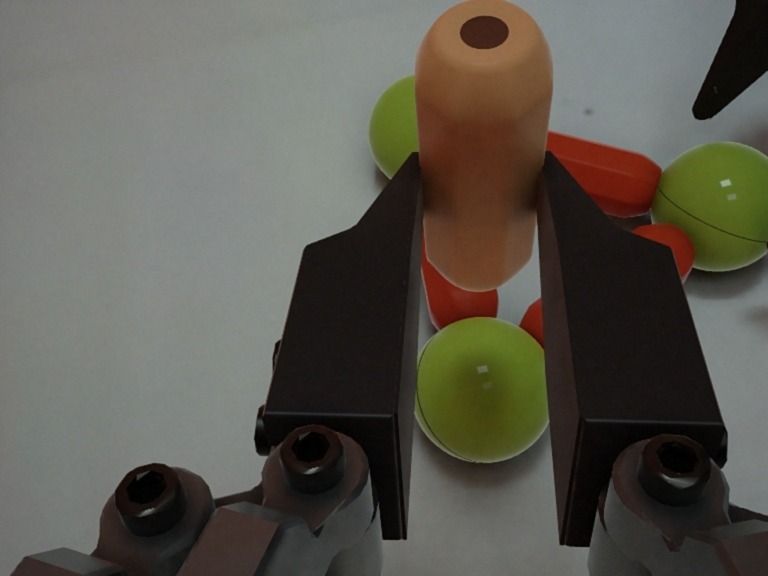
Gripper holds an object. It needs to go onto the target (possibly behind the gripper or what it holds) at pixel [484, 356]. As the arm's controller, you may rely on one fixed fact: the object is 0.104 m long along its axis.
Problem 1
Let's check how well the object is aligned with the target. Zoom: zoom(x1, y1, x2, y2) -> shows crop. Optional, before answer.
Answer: zoom(330, 230, 630, 530)
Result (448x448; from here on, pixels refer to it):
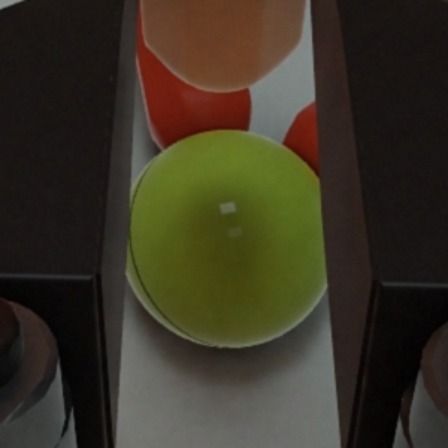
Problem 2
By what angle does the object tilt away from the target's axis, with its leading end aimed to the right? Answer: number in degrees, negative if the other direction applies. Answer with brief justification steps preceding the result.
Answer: Leading end at (217, 156)
30 mm back along its center line: (220, 30)
If it were straight, that would be at (224, 30)
The difference has a component of 3.7 px to the left
At about 8.77 px/mm, that's 3.7 / 8.77 = 0.4 mm
Its rear end leans asin(0.4 / 30) = 1° that way, so its leading end points to the right
Final answer: 1
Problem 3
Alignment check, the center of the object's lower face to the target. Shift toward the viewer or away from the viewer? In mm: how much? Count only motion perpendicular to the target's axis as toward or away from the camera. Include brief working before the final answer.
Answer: Leading end at (217, 156), target at (231, 188)
Gap along the axis ≈ 16.3 mm
Pushed straight on, it lands at (215, 209)
Its miss has a component of 22.3 px toward the viewer
Scale that way ≈ 6.06 px/mm
Offset = 22.3 / 6.06 = 3.7 mm
Final answer: 3.7 mm away
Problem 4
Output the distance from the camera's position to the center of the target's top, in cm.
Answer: 18.2 cm
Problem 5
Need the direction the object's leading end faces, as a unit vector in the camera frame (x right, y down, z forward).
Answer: [0.08, 0.53, 0.84]
